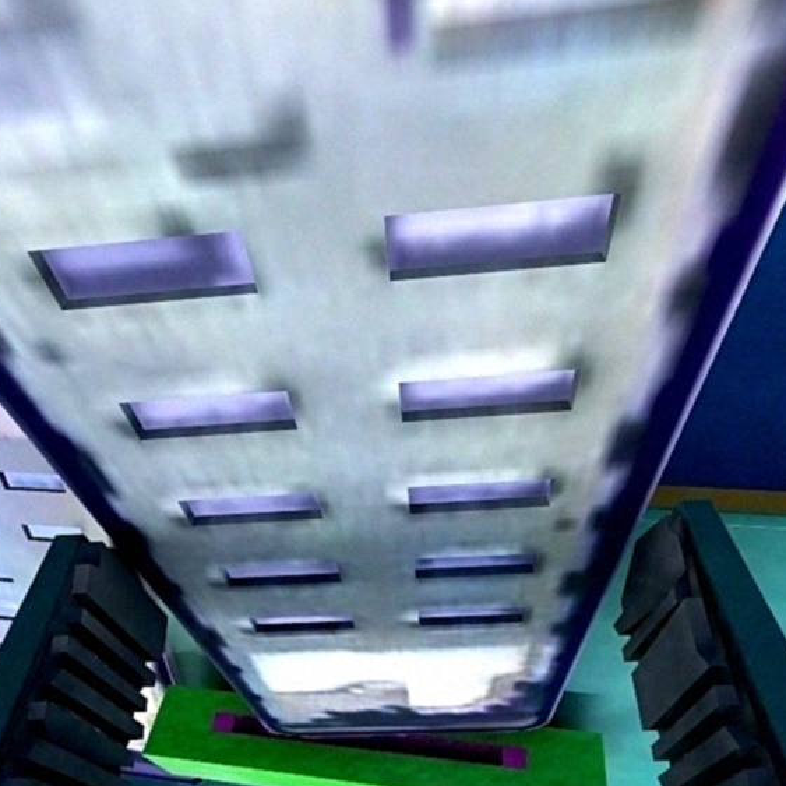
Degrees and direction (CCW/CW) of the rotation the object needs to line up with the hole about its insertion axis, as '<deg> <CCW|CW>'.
8 CW
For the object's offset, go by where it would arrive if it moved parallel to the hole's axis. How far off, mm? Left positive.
-13 mm
